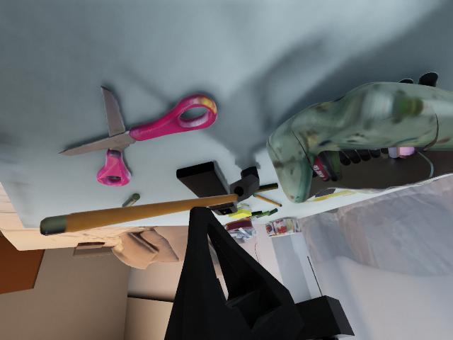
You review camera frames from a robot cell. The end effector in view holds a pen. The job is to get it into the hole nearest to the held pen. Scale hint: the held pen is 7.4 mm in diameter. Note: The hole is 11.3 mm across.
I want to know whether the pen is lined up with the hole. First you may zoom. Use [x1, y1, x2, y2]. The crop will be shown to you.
[200, 160, 300, 260]
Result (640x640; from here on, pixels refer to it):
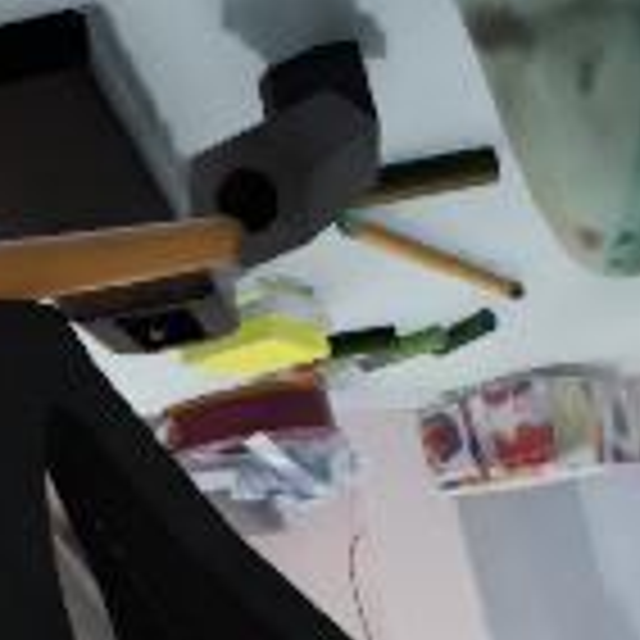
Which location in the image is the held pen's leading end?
(230, 239)
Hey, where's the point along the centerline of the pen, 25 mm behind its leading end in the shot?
(138, 253)
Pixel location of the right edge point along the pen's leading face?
(250, 242)
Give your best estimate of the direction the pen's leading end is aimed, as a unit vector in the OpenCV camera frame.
[0.55, 0.06, 0.83]
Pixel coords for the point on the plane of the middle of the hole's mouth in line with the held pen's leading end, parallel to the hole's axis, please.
(255, 221)
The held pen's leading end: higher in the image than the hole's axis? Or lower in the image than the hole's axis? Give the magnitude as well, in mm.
3 mm lower
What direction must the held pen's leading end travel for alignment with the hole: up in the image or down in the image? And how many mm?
3 mm up
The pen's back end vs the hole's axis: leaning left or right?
left
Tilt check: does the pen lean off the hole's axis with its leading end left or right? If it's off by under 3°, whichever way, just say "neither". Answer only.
right
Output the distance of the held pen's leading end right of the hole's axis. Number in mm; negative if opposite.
2
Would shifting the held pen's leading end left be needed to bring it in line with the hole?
yes
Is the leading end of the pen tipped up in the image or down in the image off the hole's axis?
down
